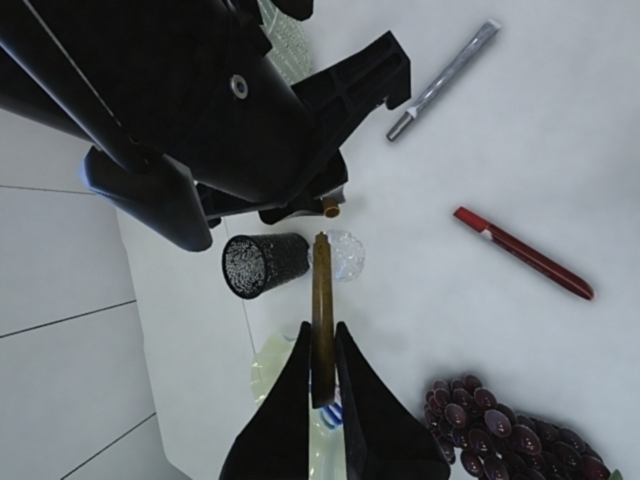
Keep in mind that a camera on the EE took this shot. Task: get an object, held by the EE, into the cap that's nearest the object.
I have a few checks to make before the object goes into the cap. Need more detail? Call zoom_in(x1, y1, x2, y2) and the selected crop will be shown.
zoom_in(280, 160, 380, 260)
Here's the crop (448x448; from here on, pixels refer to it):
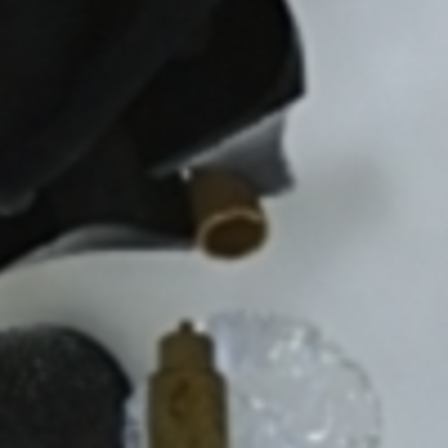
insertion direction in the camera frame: [-0.14, -0.81, 0.57]
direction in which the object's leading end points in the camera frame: [-0.01, -0.86, 0.51]
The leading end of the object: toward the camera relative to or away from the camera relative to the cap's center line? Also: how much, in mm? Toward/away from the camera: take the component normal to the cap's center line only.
0.5 mm away
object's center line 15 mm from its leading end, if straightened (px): [198, 388]
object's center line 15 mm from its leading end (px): [187, 392]
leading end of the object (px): [186, 320]
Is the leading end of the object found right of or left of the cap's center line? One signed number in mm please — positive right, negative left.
-12.0
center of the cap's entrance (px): [233, 237]
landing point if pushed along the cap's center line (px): [173, 251]
